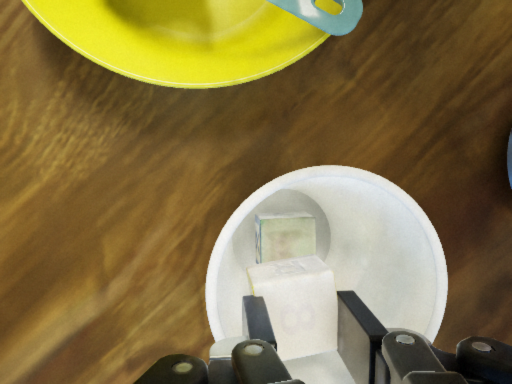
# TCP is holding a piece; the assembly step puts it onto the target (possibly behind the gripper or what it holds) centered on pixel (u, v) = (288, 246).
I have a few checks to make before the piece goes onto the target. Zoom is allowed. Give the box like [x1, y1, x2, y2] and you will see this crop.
[170, 170, 380, 380]
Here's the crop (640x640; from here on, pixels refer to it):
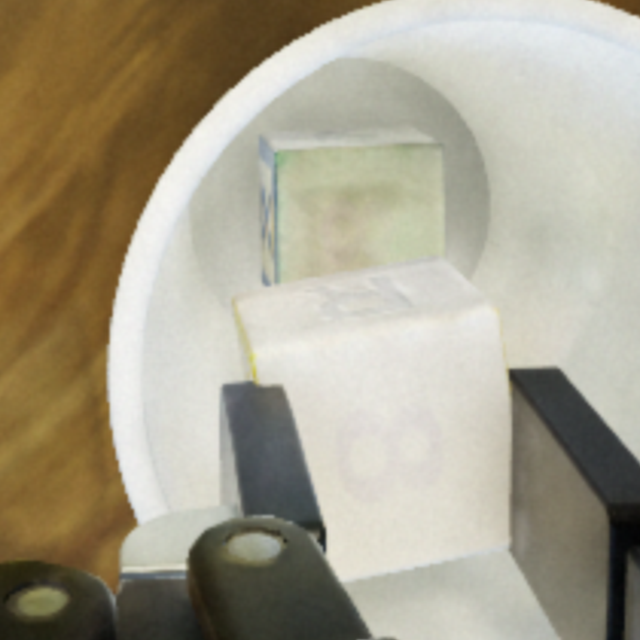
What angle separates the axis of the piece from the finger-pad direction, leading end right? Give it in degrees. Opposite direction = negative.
0.3
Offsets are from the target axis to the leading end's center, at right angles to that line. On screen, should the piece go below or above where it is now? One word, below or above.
above
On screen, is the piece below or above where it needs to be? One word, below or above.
below
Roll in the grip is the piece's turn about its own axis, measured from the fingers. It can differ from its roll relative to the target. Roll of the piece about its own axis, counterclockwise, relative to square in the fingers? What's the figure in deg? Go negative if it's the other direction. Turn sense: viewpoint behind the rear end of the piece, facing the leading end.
8.4
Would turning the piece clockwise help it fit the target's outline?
Yes.
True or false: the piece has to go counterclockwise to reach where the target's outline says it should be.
False.
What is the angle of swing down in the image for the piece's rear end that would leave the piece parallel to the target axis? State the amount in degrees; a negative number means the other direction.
-0.7
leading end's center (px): (353, 376)
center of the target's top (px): (362, 231)
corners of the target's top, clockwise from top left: (273, 149), (445, 141), (449, 312), (278, 321)
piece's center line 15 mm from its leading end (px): (373, 412)
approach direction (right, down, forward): [-0.11, -0.08, 0.99]
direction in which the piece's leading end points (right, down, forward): [-0.10, -0.09, 0.99]
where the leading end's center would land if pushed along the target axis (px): (301, 286)
